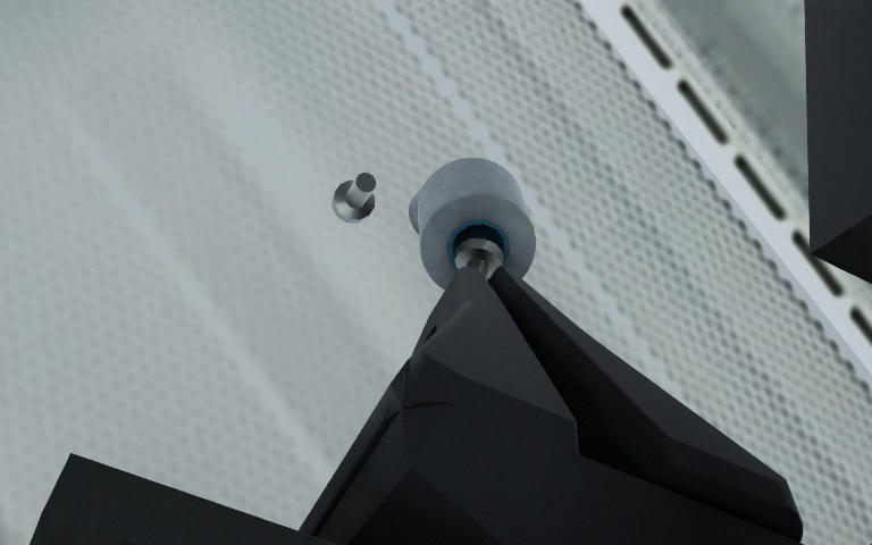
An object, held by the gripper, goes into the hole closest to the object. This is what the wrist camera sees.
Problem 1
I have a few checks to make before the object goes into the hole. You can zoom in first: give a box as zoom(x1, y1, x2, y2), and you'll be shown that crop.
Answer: zoom(410, 180, 530, 300)
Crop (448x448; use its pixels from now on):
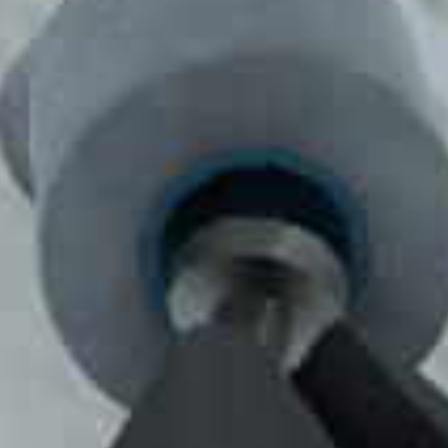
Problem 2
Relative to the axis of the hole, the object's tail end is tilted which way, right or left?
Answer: Left
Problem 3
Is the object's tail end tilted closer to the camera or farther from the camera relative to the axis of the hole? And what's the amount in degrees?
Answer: 22 degrees farther
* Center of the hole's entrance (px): (254, 254)
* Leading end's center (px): (261, 277)
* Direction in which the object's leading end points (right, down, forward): [0.16, -0.76, 0.63]
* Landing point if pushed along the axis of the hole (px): (257, 258)
